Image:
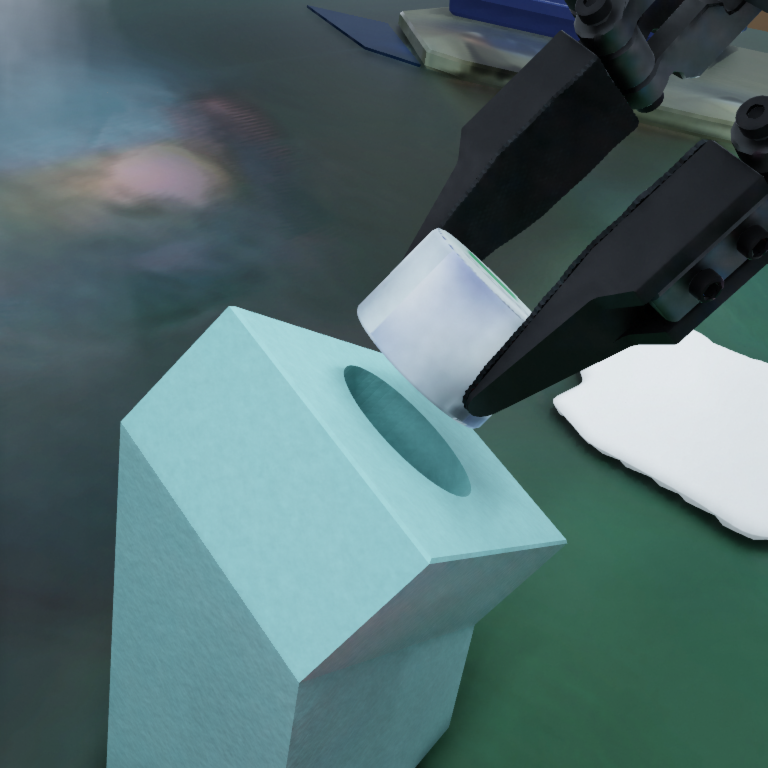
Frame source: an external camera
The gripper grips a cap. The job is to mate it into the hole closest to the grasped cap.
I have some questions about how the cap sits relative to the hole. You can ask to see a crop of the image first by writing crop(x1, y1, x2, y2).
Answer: crop(160, 180, 550, 570)
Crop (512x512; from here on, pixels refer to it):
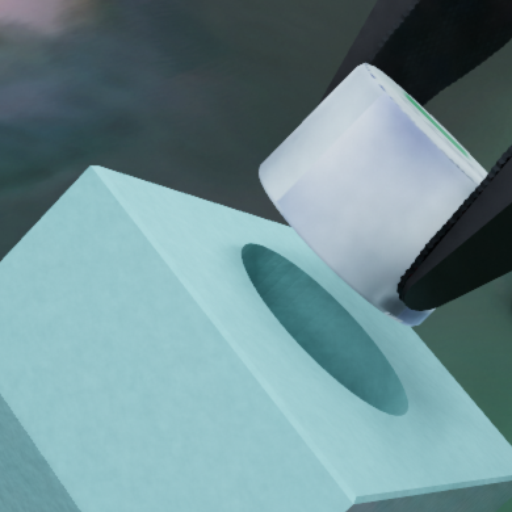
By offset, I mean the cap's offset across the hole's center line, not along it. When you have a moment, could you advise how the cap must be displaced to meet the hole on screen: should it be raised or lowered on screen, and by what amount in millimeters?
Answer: Lowered, 7.3 mm
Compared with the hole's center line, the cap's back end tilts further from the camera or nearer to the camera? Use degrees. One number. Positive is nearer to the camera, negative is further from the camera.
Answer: -1
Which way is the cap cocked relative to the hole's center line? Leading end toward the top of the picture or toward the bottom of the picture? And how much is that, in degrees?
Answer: 0°
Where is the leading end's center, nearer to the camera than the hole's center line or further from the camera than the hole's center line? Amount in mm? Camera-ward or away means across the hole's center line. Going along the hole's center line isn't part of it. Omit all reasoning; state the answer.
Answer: 5.0 mm nearer
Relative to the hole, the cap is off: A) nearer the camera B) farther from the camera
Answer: A
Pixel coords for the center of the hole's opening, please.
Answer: (326, 327)
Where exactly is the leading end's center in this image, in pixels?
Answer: (338, 246)
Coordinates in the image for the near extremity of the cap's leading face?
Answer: (320, 260)
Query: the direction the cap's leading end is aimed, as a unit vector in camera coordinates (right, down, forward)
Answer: [-0.69, 0.69, 0.22]
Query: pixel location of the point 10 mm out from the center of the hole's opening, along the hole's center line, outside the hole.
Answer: (373, 282)
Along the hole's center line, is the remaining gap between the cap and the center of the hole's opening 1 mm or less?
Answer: No
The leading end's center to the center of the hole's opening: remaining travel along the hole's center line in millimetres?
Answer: 11.0 mm
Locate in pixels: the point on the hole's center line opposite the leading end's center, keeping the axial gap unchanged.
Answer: (378, 277)
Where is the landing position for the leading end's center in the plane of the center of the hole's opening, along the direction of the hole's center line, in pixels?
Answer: (285, 298)
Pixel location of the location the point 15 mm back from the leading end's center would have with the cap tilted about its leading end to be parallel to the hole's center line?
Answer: (412, 173)
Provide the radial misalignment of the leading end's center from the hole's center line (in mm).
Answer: 8.8
